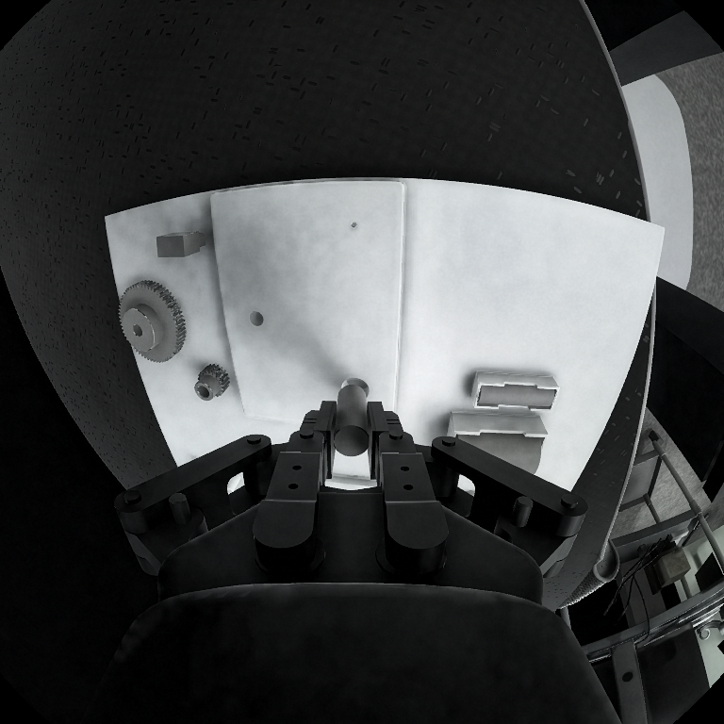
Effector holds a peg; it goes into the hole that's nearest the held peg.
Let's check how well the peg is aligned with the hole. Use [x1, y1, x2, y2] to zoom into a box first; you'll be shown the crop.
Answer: [240, 360, 410, 530]
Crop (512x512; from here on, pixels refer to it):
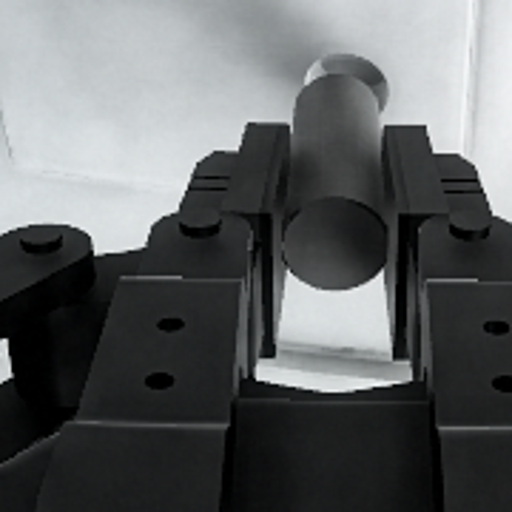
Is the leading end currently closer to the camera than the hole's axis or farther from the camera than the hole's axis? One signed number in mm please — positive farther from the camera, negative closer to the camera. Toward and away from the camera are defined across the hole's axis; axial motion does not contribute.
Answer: -2.7
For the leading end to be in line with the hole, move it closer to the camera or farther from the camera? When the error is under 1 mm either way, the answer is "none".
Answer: farther
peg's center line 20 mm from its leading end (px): (336, 158)
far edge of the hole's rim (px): (336, 122)
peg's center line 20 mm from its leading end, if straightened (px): (317, 177)
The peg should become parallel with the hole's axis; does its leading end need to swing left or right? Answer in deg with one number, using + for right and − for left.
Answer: 6
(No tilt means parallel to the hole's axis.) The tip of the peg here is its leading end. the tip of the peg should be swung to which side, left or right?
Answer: right
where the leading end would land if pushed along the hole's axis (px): (346, 78)
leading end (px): (336, 112)
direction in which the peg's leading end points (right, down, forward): [-0.02, -0.30, 0.95]
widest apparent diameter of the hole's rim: 84 px
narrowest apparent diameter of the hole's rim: 68 px
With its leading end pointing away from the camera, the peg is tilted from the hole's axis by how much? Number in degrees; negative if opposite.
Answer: 13
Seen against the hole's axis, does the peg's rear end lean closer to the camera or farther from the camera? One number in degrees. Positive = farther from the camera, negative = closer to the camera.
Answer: -13
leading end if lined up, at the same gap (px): (336, 124)
